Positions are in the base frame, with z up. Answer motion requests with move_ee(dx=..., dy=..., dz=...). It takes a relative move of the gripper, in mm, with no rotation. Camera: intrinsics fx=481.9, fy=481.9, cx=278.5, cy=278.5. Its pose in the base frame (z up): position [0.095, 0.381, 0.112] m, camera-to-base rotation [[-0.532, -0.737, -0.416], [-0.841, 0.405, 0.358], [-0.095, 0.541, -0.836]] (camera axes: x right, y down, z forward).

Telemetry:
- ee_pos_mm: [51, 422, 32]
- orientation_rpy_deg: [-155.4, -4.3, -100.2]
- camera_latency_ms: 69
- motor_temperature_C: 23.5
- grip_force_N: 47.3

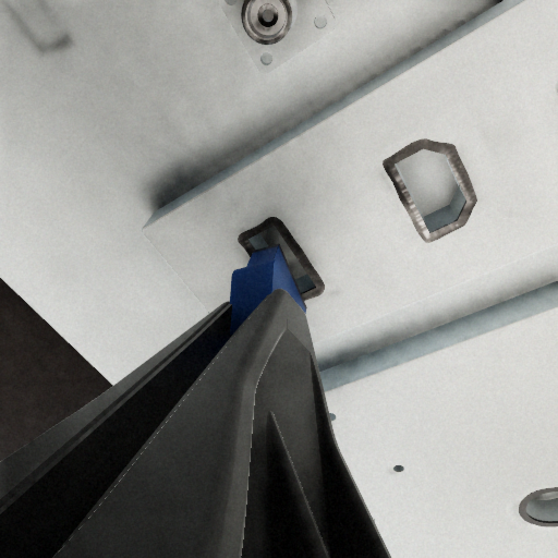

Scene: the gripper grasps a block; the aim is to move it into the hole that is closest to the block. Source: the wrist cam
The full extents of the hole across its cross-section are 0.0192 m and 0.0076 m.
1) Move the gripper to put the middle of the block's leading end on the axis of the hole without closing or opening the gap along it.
move_ee(dx=2, dy=-2, dz=0)
